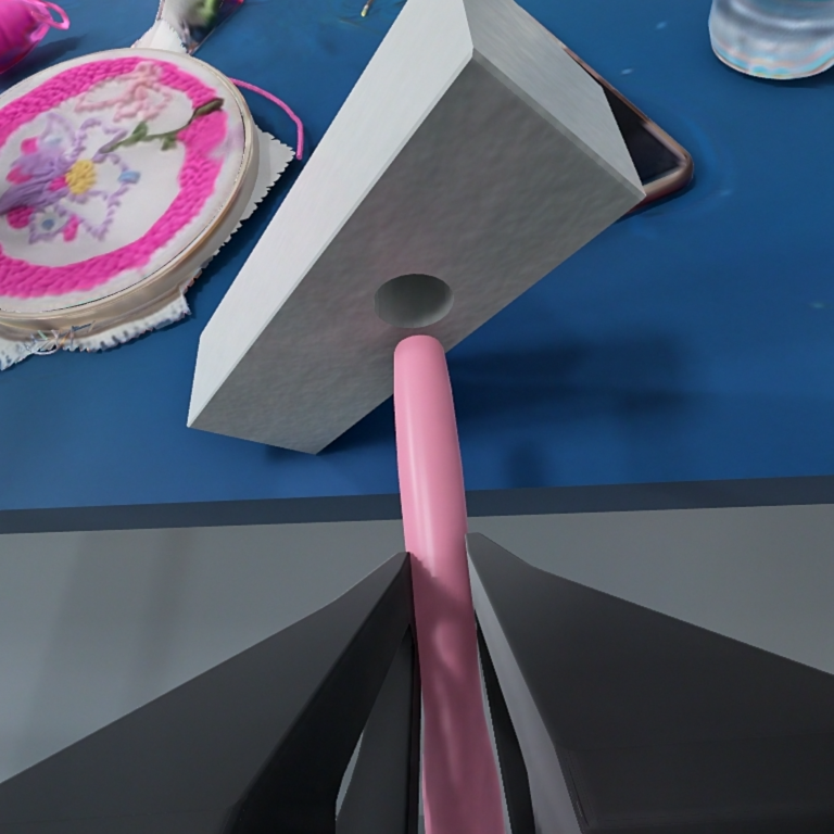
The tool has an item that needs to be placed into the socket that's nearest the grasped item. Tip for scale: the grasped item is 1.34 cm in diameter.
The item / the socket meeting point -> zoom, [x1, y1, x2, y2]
[260, 210, 650, 600]
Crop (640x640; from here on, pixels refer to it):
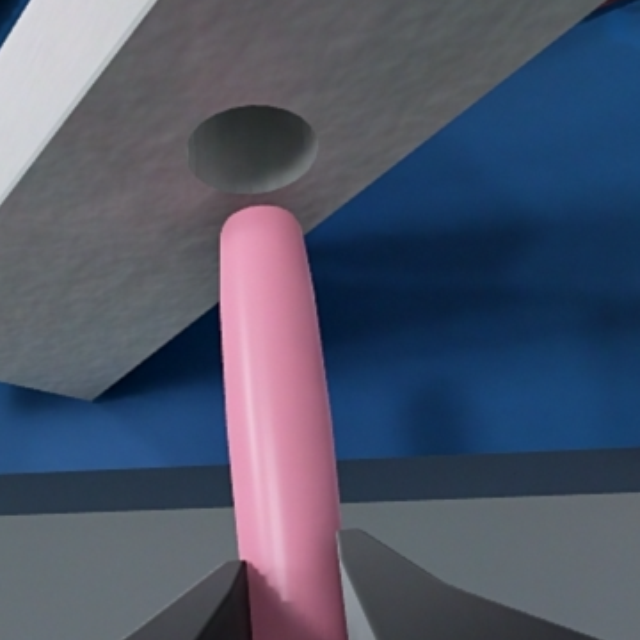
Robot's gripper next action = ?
Tilt the item's back end 4° toward the camera, pivoting on its leading end. Shift the item 11.3 mm toward the camera. Then slide it straight in.
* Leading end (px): (260, 225)
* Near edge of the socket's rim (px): (247, 105)
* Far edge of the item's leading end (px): (262, 246)
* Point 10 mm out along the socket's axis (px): (257, 212)
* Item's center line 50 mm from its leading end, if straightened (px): (292, 573)
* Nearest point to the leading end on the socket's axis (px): (253, 176)
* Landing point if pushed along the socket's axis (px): (258, 203)
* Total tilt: 4°
